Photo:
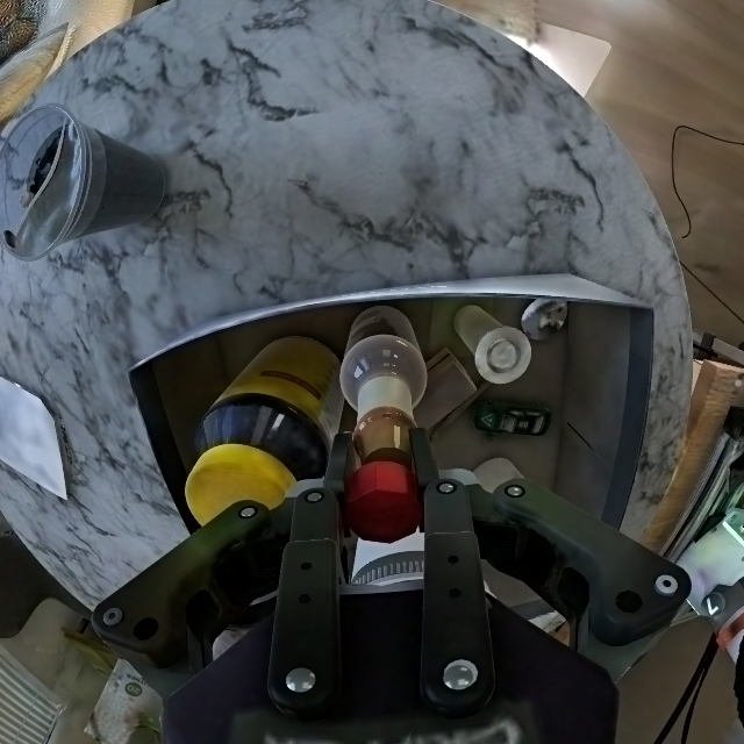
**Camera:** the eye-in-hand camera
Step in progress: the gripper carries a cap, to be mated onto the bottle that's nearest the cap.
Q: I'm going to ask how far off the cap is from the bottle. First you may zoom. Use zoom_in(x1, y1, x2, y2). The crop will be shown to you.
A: zoom_in(320, 420, 440, 540)
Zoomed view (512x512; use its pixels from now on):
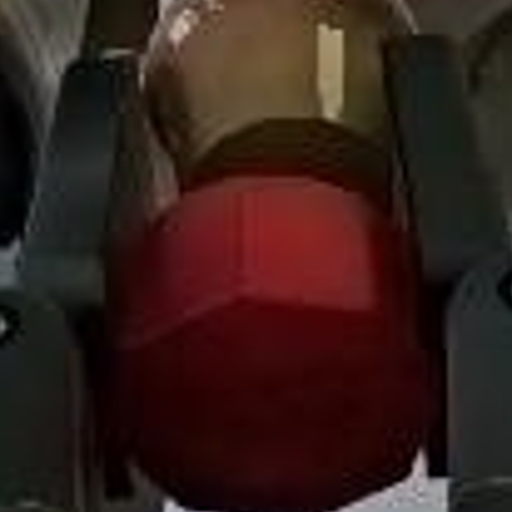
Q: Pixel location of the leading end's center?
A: (269, 293)
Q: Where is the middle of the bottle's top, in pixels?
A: (291, 208)
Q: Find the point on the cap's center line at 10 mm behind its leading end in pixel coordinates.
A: (271, 378)
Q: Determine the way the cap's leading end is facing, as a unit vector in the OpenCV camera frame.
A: [0.01, -0.37, 0.93]
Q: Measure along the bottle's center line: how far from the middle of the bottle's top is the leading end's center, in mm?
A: 8.1 mm
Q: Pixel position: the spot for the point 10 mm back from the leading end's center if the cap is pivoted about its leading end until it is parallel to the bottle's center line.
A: (271, 376)
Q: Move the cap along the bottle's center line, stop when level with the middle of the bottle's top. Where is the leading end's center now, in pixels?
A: (268, 233)
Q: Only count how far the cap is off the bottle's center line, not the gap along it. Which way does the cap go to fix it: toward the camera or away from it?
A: Toward the camera, 2.5 mm.
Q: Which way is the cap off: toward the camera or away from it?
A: Away from the camera, 2.5 mm.
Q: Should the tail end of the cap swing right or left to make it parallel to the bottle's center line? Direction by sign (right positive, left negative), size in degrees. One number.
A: 0
